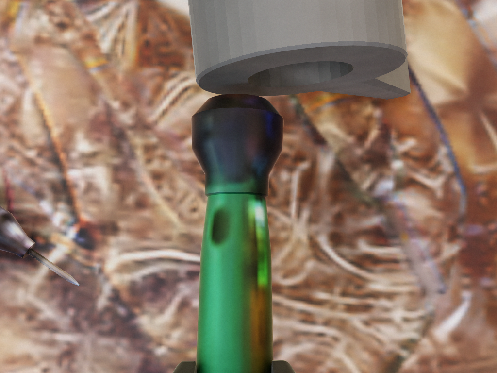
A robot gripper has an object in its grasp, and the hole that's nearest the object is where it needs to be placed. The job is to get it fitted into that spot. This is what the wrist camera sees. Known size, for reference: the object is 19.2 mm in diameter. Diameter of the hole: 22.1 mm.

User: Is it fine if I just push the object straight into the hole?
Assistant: Not yet. Swing the object's back end 6° right and 7° farther from the camera, pivoting on its leading end. Move the object 13.6 mm right. Then slide it straight in.
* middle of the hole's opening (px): (300, 75)
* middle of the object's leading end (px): (237, 103)
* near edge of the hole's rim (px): (302, 62)
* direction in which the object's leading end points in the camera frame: [0.01, -0.99, 0.13]
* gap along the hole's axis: 4.4 mm
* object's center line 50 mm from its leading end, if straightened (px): (261, 341)
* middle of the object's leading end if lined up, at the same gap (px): (302, 96)
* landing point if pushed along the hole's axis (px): (235, 82)
